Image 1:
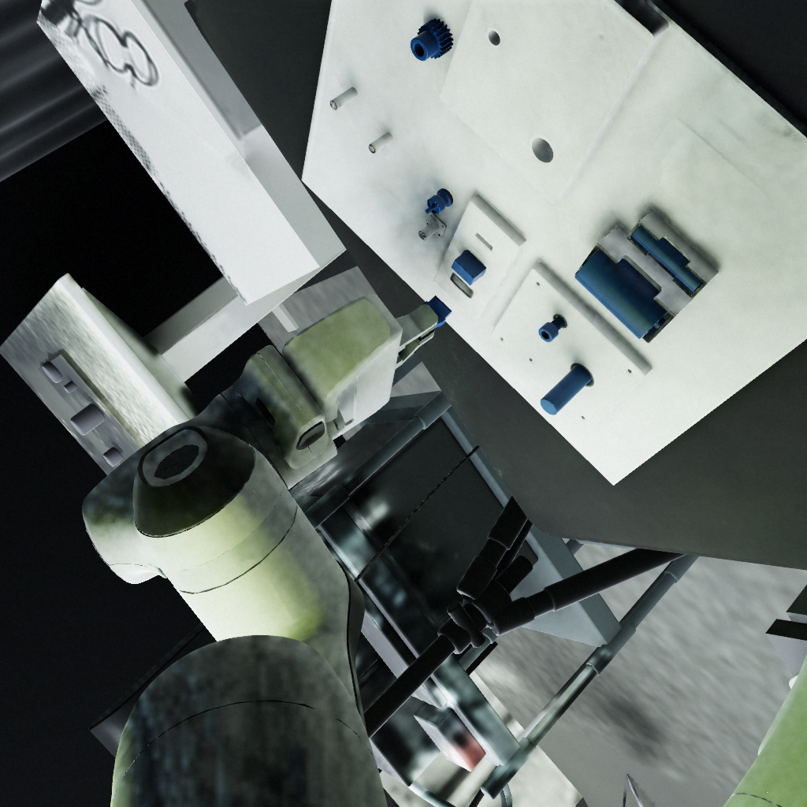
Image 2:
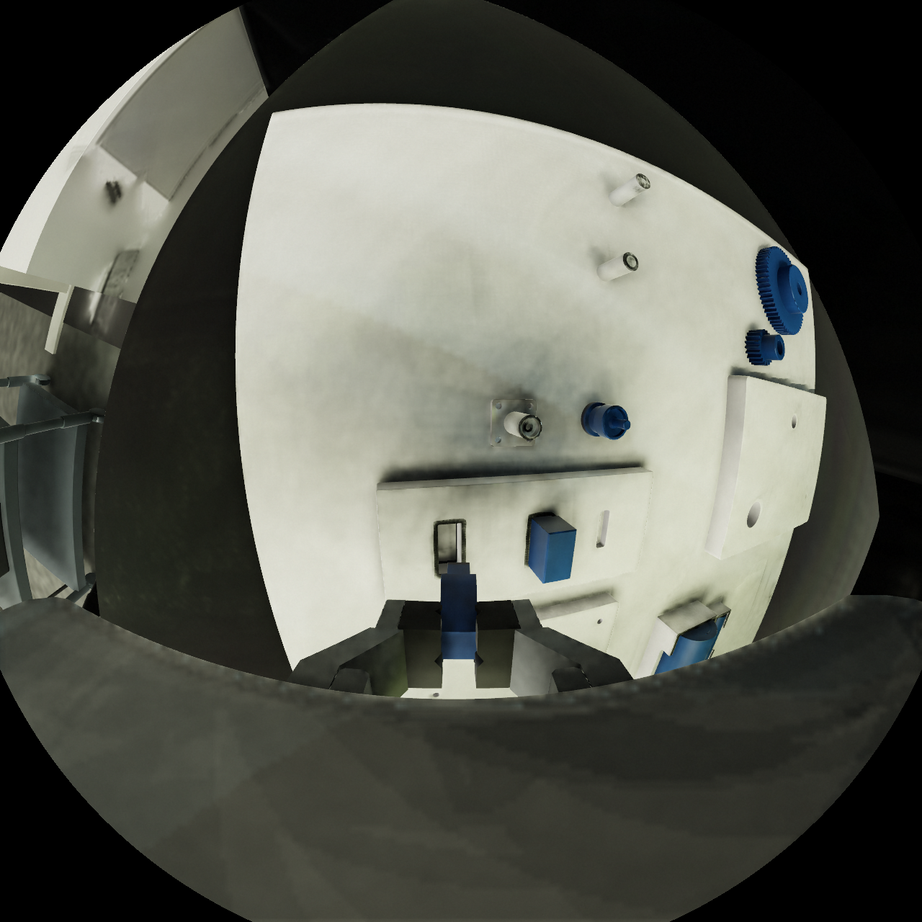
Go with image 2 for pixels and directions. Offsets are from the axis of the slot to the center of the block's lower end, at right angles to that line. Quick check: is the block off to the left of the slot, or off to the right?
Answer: It's off to the left.
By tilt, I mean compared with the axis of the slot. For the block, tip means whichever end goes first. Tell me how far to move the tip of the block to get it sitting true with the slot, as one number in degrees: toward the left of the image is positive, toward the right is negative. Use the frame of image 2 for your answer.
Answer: 11°
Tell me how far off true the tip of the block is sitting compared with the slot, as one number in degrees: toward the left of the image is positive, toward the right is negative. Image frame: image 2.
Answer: -11°
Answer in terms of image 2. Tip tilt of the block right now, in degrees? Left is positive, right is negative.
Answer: -11°
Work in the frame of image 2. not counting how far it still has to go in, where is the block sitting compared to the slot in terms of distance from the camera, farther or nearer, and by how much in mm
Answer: farther, 1 mm
